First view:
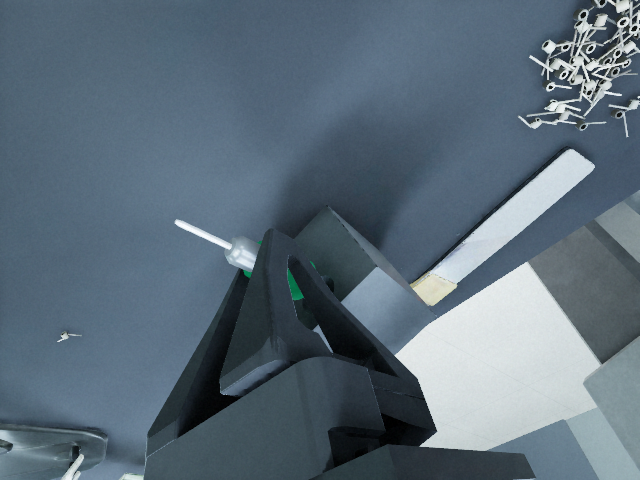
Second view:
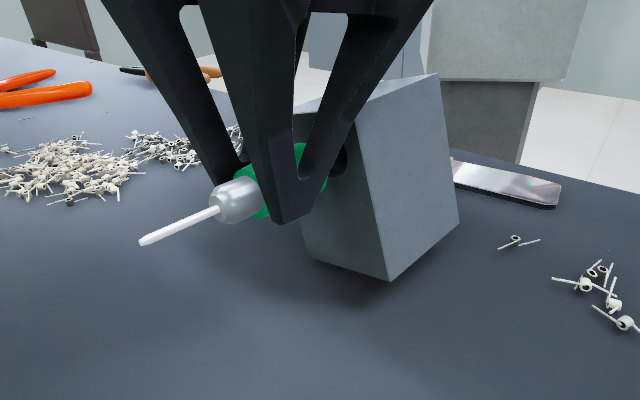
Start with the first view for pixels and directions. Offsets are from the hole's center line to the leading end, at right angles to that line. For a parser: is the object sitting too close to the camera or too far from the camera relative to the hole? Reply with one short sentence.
It is too far from the camera.
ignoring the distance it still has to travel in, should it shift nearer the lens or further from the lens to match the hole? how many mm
nearer the lens, 2.3 mm
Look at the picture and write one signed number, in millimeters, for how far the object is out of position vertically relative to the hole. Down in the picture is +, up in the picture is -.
-1.4 mm
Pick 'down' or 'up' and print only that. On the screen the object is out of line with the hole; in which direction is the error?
up
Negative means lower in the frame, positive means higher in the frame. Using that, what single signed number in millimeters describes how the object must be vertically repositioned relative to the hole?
-1.4 mm
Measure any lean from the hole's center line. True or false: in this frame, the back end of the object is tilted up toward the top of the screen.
False
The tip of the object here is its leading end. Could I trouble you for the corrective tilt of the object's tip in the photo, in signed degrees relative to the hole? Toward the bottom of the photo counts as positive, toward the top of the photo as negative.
+7°
